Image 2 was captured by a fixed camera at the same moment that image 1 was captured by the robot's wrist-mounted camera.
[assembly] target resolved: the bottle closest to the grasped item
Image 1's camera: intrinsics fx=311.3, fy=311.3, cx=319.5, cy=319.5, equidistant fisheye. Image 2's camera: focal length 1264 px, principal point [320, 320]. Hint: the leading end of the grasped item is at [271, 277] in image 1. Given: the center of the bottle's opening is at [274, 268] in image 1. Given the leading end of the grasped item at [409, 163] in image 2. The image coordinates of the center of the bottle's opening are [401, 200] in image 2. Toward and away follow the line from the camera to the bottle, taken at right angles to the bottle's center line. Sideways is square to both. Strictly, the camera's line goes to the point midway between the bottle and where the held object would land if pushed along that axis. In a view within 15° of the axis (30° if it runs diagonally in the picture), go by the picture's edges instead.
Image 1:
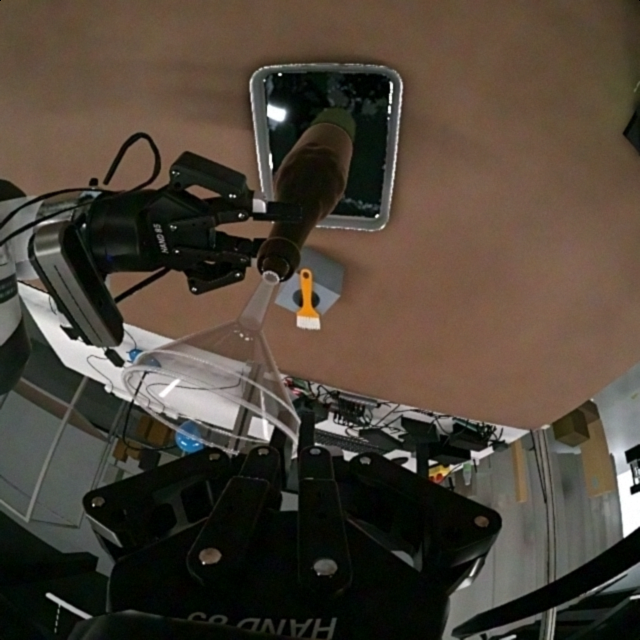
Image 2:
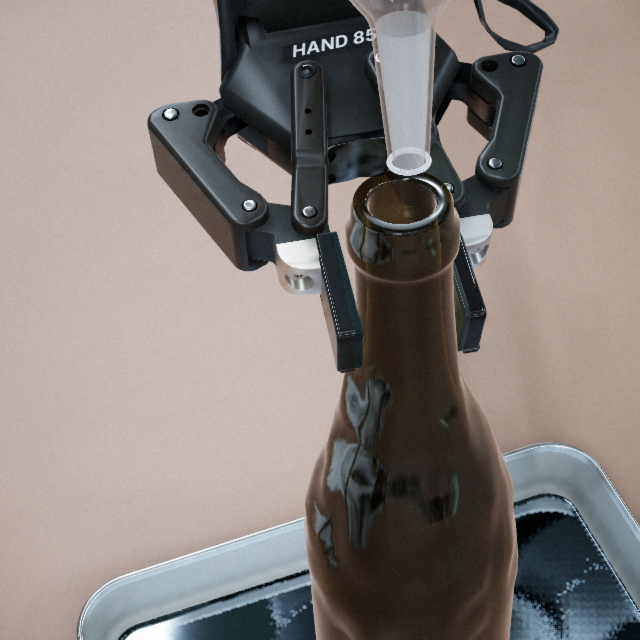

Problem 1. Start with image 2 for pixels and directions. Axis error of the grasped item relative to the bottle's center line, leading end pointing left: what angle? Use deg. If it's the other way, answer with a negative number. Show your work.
Leading end at [409, 163]
30 mm back along its center line: [404, 67]
If it were straight, that would be at [408, 71]
The difference has a component of 3.0 px left
At about 3.88 px/mm, that's 3.0 / 3.88 = 0.8 mm
Its back end leans asin(0.8 / 30) = 2° that way, so its leading end points right
So: -2
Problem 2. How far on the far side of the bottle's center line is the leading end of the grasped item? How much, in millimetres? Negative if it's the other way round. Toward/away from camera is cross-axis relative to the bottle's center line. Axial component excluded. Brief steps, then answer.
Image 2: leading end at [409, 163], bottle at [401, 200]
Image 1: leading end at [271, 277], bottle at [274, 268]
Let g be the gap along the axis, d the offset away from image 2's camera, and s the offset to the right in image 2
s ≈ 2.2 mm
In image 2 it looks 9.9 mm out along the axis: 0.77 g + 0.64 d = 9.9
In image 1 it looks -0.2 mm across the axis (right is positive): -1.0 d - 0.02 s = -0.2
Solving: g = 12.7 mm, d = 0.2 mm
So: 0.2
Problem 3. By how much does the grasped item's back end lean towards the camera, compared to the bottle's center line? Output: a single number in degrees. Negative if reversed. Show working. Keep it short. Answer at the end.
If it were straight, the grasped item would be seen about 52° from end-on
It's seen about 56° from end-on
Its back end leans 56 - 52 = 4° away from the camera, so its leading end points towards the camera
So: -4
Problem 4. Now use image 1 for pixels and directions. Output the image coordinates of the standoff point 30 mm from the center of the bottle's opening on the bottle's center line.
[264, 296]
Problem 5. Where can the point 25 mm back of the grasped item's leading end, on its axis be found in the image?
[259, 302]
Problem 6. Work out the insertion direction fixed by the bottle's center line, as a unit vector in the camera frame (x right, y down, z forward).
[0.14, -0.74, 0.65]
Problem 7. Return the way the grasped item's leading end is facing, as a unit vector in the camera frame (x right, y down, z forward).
[0.21, -0.74, 0.64]
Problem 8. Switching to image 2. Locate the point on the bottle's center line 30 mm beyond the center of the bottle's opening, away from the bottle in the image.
[400, 112]
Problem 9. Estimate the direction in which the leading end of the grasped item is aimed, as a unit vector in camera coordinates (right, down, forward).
[0.08, 0.75, 0.66]
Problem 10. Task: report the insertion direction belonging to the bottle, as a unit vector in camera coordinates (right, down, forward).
[0.06, 0.71, 0.70]
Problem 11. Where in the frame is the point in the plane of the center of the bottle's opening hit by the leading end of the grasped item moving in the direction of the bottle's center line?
[409, 199]
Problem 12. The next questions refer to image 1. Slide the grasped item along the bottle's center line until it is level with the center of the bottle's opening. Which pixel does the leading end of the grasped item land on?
[275, 266]
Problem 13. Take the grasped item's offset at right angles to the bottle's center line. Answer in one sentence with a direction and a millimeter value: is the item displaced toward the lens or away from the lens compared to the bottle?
It is displaced 2.2 mm toward the lens.
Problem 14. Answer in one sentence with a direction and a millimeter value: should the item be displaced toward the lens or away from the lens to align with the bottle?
It should be displaced 2.2 mm away from the lens.
